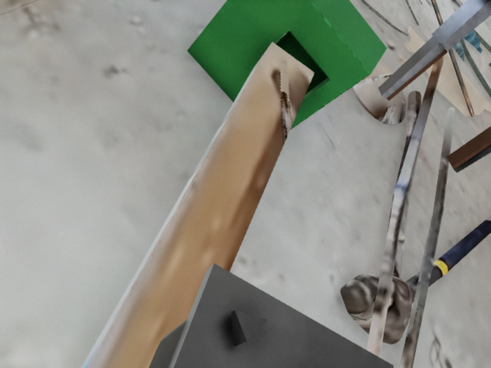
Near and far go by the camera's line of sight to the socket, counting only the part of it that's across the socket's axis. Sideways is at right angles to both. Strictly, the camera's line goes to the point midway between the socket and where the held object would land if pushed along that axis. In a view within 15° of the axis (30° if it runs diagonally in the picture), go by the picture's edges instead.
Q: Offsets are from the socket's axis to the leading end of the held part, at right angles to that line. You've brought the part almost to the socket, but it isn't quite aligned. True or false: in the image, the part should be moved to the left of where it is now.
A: False

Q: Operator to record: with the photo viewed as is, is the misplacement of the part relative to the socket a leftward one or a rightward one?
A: Leftward

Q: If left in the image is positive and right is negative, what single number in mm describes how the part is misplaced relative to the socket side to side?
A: +3.5 mm

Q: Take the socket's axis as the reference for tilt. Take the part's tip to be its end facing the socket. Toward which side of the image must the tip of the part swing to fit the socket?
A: Right

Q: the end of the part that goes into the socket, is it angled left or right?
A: left

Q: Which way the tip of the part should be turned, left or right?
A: It should be turned to the right.

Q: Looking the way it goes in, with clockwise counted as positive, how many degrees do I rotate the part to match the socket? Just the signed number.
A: +8

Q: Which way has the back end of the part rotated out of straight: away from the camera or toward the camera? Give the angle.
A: Away from the camera, 5°

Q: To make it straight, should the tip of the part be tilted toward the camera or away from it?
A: The tip should be tilted 5° away from the camera.

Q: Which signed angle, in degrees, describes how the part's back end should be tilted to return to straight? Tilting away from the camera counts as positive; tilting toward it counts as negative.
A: -5°
